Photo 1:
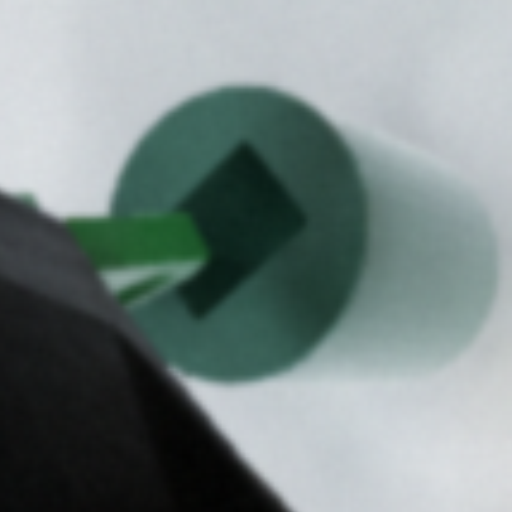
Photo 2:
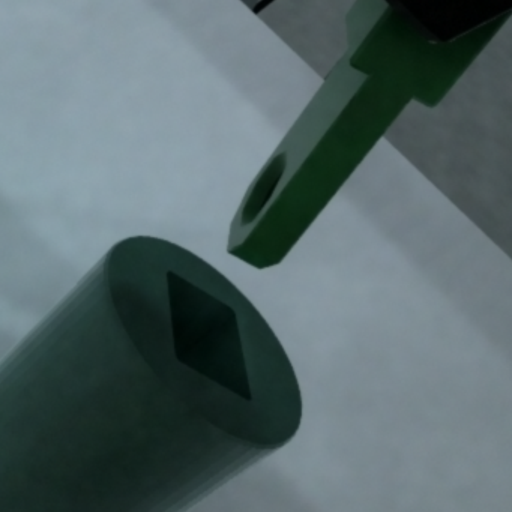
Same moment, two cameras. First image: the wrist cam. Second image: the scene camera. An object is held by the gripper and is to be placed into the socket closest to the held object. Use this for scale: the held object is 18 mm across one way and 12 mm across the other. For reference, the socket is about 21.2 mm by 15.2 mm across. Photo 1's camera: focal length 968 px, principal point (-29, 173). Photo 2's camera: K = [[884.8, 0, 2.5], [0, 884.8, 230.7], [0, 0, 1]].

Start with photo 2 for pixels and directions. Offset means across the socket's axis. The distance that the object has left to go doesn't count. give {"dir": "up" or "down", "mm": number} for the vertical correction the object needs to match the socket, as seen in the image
{"dir": "down", "mm": 6.1}

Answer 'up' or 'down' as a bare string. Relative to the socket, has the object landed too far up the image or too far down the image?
up

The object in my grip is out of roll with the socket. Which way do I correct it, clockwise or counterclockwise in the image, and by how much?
Counterclockwise, by 13°.

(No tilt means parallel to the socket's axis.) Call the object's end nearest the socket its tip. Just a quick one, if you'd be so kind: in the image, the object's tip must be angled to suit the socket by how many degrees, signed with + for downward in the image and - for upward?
-9°

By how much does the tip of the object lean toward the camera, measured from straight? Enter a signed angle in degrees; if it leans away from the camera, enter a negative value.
-7°
